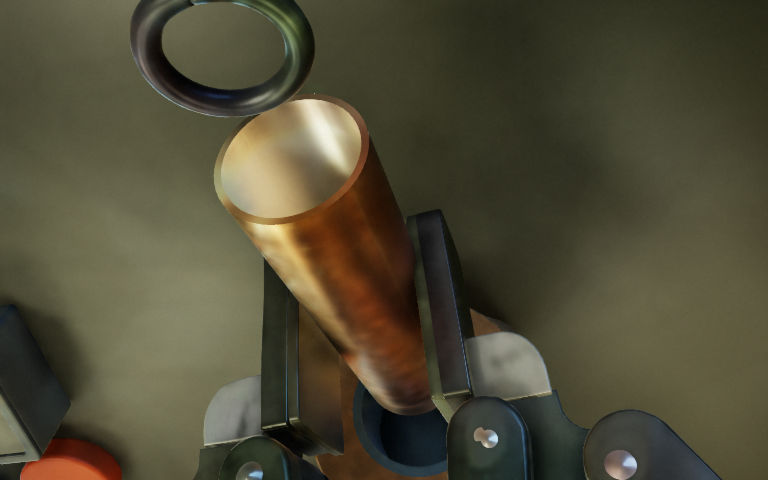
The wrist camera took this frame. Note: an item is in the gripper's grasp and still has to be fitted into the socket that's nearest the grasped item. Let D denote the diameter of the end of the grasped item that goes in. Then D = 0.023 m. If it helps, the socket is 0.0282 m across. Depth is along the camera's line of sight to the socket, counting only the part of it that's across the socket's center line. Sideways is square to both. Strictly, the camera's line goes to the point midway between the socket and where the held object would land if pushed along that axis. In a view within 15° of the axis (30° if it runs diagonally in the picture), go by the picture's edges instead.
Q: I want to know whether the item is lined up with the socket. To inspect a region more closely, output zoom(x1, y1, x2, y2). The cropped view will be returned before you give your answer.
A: zoom(260, 40, 700, 480)
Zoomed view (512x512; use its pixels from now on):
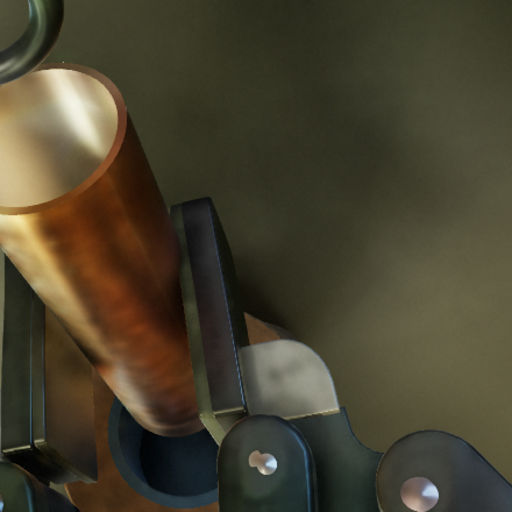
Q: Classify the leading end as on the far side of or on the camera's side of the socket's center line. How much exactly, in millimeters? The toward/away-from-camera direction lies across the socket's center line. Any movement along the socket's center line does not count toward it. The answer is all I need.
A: 7.2 mm to the far side
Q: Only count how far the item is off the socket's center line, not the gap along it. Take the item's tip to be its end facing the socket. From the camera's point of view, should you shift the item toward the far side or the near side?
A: The near side
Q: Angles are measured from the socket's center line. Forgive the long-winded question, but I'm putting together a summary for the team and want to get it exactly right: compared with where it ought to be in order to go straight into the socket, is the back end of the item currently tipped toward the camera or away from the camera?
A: Away
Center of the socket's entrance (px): (184, 425)
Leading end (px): (177, 382)
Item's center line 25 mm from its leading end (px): (148, 332)
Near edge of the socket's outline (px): (220, 486)
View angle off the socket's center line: 17 degrees
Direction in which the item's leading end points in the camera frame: [0.24, 0.51, 0.82]
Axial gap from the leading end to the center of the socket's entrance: 4.7 mm
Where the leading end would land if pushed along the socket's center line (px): (180, 388)
